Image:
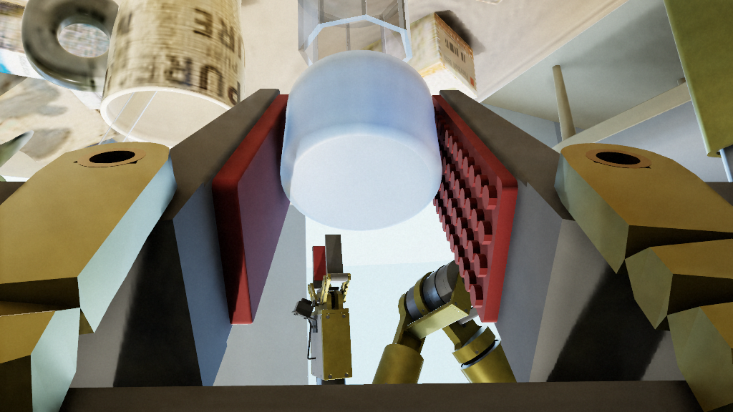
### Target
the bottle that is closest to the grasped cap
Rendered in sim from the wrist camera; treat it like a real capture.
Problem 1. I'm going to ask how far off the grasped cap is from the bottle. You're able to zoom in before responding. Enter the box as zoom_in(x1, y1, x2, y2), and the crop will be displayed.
zoom_in(240, 0, 530, 290)
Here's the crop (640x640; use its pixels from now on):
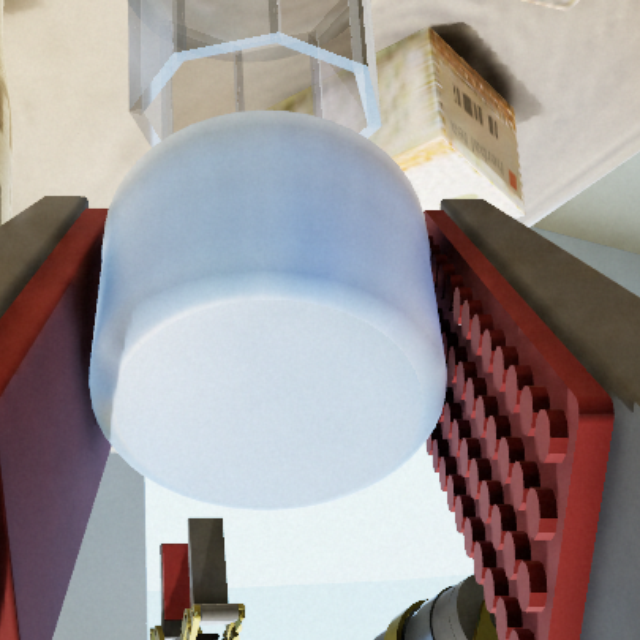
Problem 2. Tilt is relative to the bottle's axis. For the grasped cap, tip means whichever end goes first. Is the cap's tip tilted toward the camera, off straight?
No.
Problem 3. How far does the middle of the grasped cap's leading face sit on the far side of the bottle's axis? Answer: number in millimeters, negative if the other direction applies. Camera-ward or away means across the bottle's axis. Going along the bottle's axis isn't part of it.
0
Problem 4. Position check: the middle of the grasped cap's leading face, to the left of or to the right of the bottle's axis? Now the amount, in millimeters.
0 mm
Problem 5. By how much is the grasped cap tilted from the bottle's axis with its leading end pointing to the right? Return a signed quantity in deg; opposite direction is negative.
1.1
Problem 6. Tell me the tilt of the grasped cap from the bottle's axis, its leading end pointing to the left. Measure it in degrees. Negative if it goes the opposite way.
-1.1
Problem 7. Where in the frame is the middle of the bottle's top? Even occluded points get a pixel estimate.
(257, 119)
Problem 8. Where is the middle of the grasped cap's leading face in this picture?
(265, 247)
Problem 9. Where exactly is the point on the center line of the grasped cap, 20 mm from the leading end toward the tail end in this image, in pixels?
(268, 393)
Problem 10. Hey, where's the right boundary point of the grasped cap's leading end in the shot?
(425, 241)
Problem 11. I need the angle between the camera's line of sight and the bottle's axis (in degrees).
55.1 degrees
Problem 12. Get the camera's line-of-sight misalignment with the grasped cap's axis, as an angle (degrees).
38.9 degrees
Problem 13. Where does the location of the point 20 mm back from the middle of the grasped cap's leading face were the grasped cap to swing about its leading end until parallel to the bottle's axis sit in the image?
(274, 437)
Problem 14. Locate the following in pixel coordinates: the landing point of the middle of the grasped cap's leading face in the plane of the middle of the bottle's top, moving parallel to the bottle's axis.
(259, 117)
